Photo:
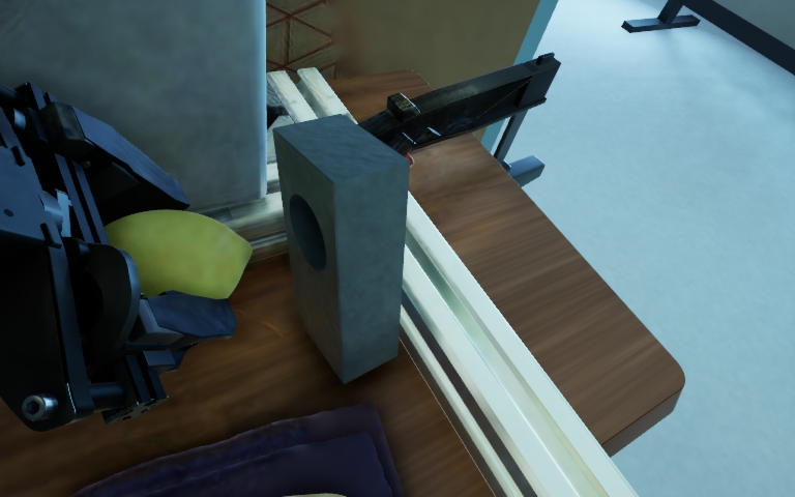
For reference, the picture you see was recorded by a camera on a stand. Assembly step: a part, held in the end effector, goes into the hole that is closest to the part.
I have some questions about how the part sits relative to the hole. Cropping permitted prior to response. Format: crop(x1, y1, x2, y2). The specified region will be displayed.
crop(110, 50, 400, 340)
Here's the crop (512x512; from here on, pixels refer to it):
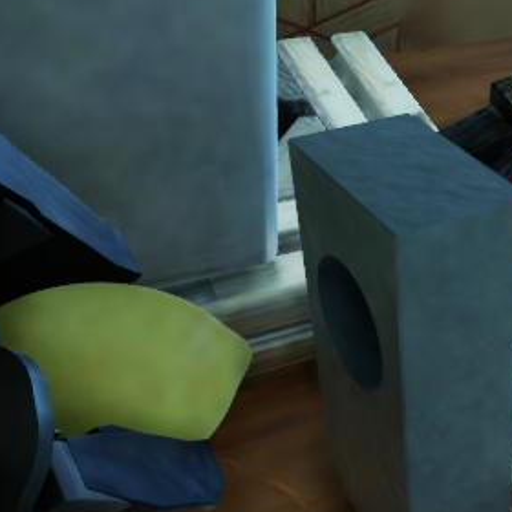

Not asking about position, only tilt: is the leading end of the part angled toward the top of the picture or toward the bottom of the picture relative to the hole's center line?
down

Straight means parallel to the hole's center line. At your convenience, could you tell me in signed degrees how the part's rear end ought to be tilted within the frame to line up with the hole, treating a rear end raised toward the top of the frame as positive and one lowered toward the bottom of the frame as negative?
-4.9°

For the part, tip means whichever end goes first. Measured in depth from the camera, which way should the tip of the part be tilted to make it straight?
Toward the camera

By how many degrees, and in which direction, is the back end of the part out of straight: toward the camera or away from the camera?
11.1°, toward the camera

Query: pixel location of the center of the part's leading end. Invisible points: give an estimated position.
(250, 350)

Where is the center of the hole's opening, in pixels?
(349, 325)

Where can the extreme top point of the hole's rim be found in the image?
(324, 256)

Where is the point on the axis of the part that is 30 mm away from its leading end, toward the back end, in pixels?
(106, 385)

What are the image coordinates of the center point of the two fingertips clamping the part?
(130, 392)

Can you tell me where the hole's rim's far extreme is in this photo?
(328, 331)

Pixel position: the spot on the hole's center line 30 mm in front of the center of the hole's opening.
(222, 368)

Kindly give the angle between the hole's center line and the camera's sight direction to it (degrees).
71.6°

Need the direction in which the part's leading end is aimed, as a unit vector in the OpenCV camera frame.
[0.74, -0.23, 0.64]

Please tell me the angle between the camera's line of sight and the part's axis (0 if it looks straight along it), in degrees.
67.4°

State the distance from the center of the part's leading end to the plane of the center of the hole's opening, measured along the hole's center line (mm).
23.1 mm

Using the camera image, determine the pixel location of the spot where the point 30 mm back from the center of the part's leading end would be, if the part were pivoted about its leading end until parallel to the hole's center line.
(106, 399)

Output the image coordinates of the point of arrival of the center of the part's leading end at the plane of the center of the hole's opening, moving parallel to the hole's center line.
(345, 318)

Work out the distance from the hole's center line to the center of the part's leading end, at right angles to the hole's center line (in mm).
1.8 mm
